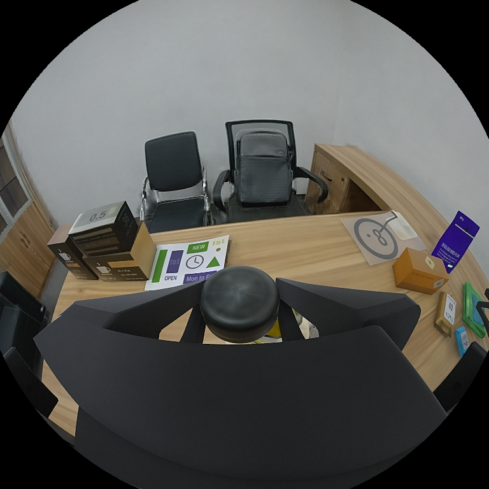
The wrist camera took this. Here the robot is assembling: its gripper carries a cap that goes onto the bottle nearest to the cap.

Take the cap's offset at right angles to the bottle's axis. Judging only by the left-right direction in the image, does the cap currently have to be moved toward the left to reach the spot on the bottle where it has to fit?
No

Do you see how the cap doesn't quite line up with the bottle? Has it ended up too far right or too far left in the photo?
It's ended up too far left.

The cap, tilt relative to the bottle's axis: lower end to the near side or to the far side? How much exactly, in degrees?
11° to the near side

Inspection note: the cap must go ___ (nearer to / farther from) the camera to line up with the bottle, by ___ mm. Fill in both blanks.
Farther from, 4.7 mm

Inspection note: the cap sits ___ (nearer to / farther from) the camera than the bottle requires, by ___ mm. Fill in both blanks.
Nearer to, 4.7 mm

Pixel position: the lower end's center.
x=240, y=310

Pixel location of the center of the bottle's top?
x=275, y=310

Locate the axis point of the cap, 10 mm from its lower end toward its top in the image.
x=239, y=300

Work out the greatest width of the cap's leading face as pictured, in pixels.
74

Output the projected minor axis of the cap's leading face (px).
61

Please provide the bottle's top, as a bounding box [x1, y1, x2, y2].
[245, 285, 303, 338]

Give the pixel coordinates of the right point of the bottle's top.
x=303, y=312

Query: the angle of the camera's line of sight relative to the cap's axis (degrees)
33

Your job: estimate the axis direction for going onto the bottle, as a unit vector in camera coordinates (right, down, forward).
[0.03, 0.68, 0.74]

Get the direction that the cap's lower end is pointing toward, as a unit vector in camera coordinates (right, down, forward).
[0.04, 0.81, 0.59]

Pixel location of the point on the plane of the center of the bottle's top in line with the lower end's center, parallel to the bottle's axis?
x=241, y=314

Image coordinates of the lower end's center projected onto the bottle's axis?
x=276, y=306
